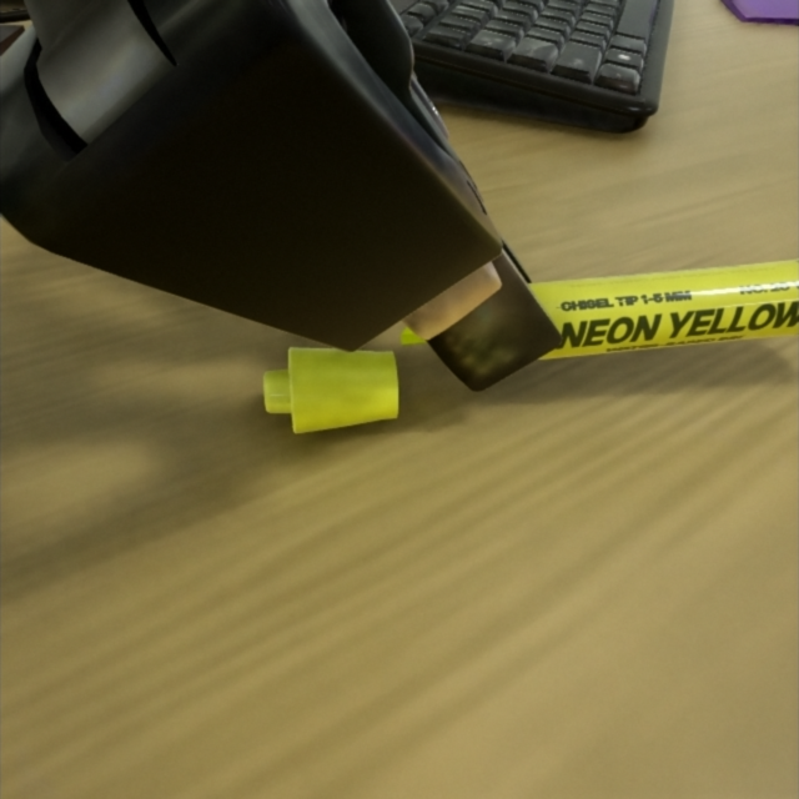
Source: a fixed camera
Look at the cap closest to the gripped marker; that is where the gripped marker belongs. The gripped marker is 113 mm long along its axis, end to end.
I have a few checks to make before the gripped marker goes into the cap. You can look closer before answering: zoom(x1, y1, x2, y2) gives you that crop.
zoom(230, 180, 490, 440)
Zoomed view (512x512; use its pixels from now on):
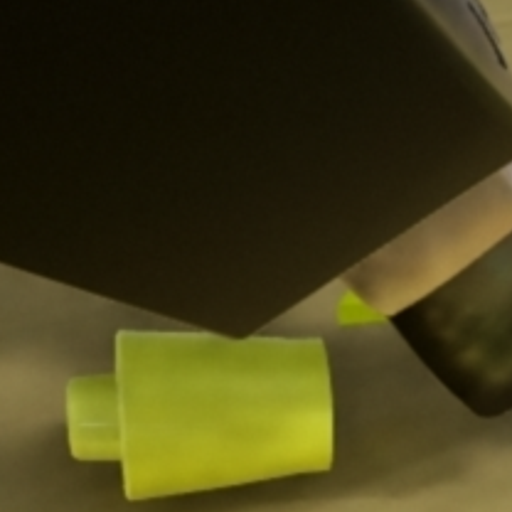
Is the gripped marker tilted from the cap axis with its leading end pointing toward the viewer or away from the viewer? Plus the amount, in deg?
1.4° away
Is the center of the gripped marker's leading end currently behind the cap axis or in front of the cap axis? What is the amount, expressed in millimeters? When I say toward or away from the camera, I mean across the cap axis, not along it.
Hard to tell from this view: somewhere between 11.0 mm in front and 1.0 mm in front. A closer look or another angle would help.
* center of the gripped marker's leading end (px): [336, 308]
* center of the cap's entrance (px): [323, 404]
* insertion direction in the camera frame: [-0.99, 0.06, -0.12]
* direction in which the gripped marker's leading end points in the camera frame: [-0.99, 0.10, -0.10]
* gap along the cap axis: 1.7 mm
